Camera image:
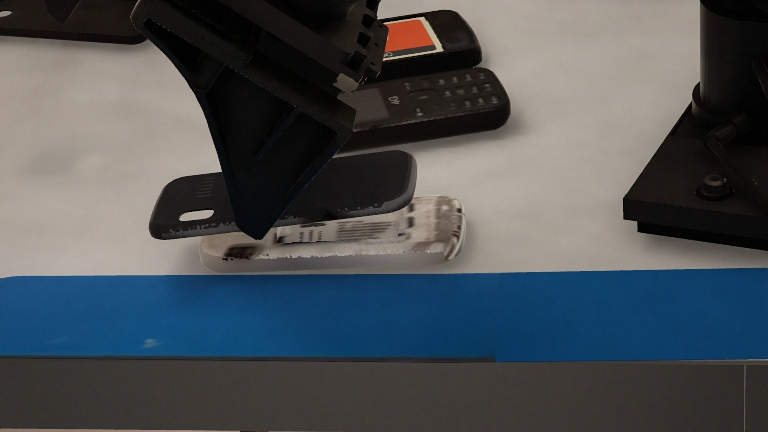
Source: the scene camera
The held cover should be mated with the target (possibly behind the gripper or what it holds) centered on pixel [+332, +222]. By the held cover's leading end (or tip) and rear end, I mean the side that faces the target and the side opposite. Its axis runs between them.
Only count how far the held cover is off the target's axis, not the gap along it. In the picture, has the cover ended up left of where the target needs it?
Yes
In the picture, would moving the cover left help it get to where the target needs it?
No
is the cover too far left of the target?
yes
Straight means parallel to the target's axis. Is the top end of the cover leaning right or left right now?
Left
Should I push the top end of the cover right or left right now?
Right
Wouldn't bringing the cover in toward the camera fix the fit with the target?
No
